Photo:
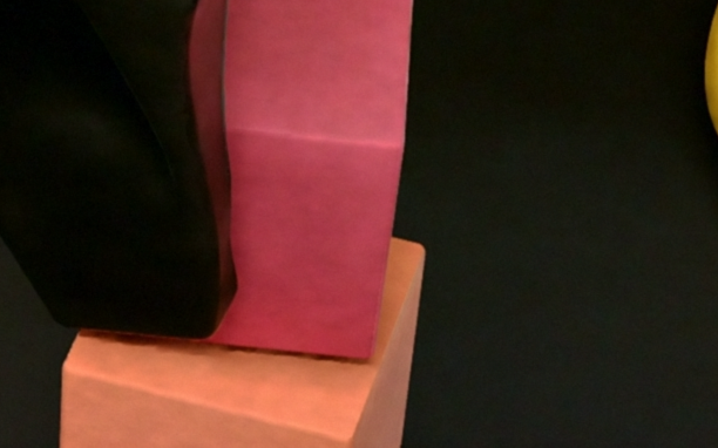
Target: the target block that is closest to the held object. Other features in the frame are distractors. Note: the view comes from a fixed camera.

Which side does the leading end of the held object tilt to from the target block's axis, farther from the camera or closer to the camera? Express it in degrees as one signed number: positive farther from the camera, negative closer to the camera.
0

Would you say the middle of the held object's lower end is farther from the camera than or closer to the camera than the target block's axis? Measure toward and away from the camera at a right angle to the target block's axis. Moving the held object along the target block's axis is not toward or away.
farther

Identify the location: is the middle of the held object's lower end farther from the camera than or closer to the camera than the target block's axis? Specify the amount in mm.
8.2 mm farther

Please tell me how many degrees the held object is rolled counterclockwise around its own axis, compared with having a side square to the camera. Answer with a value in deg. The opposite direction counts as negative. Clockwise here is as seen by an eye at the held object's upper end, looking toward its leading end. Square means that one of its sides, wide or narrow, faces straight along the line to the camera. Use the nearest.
-3

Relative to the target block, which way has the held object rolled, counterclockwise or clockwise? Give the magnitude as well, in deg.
11 degrees counterclockwise

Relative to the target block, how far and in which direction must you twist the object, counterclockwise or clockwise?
Twist it 11° clockwise.

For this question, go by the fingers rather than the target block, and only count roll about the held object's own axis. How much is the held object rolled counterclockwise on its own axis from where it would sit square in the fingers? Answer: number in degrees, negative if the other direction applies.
11
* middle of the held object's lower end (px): (240, 239)
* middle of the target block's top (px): (248, 303)
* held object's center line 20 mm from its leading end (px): (249, 116)
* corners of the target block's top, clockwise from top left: (149, 172), (429, 241), (353, 442), (58, 367)
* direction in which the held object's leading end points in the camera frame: [-0.06, 0.74, 0.67]
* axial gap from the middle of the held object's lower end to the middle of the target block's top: 2.5 mm
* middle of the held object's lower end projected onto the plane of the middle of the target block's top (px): (239, 254)
